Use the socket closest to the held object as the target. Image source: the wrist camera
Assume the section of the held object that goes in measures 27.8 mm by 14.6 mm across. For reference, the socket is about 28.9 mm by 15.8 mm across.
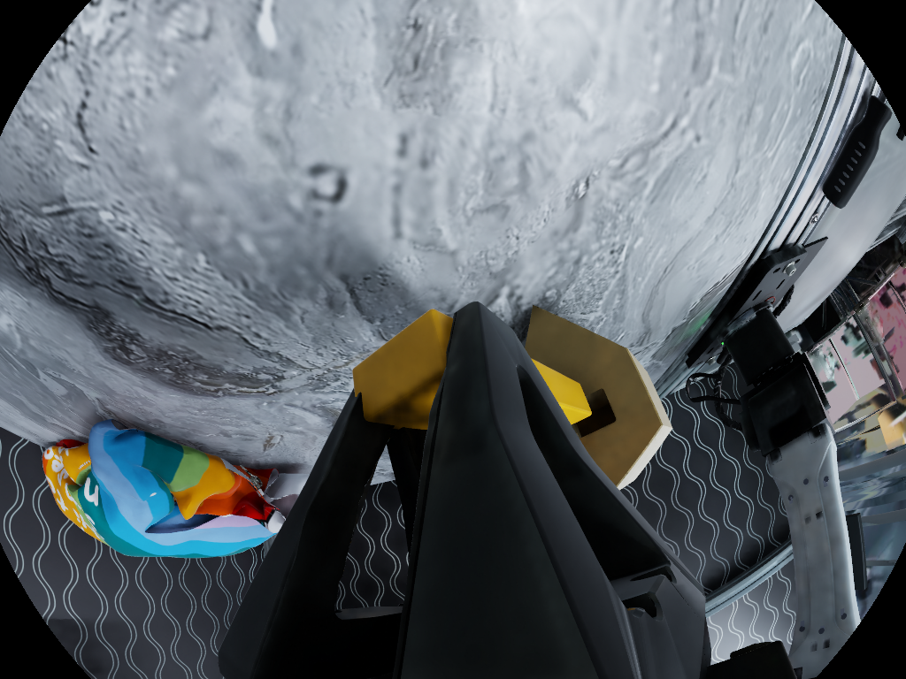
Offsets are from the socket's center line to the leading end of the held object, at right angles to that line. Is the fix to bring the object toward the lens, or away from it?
Toward the lens, 6 mm.
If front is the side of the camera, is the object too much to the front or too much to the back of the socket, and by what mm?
Too much to the back, 6 mm.
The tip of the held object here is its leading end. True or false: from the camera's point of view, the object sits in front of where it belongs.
False
